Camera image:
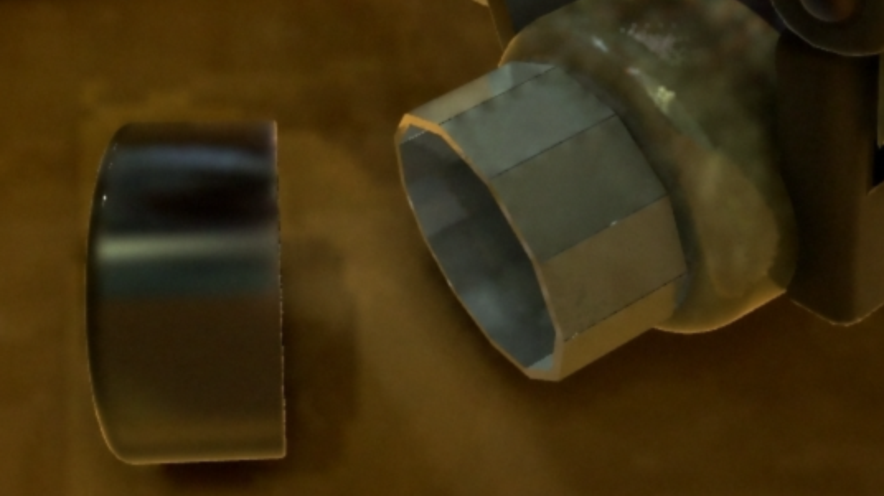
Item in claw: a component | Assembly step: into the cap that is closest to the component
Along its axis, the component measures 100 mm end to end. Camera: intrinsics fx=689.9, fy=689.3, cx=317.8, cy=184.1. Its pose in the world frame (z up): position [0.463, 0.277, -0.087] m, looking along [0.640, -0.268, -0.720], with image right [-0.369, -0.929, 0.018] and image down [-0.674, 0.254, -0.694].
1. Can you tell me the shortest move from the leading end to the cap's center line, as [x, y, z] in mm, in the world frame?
[0.0, 0.0, -6.1]
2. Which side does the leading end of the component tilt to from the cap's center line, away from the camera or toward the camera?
Toward
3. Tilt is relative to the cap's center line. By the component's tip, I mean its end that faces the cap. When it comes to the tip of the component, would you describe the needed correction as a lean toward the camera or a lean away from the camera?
Away
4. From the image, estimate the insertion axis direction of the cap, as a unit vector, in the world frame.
[0.31, 0.95, 0.00]
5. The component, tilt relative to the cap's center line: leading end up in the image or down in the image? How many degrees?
Down, 25°
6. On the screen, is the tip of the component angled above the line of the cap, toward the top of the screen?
No
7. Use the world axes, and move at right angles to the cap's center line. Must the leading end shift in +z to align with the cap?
No
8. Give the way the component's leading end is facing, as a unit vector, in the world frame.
[-0.06, 0.97, -0.22]
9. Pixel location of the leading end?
(468, 247)
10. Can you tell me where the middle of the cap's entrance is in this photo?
(280, 282)
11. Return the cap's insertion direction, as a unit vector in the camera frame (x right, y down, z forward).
[-1.00, 0.03, -0.06]
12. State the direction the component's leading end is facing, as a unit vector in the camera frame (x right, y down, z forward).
[-0.89, 0.44, -0.14]
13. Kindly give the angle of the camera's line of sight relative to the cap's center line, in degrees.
90°
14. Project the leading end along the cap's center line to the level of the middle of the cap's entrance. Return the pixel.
(279, 254)
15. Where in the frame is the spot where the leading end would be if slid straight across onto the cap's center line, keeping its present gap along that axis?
(460, 276)
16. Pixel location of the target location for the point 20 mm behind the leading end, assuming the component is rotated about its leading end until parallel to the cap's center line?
(619, 242)
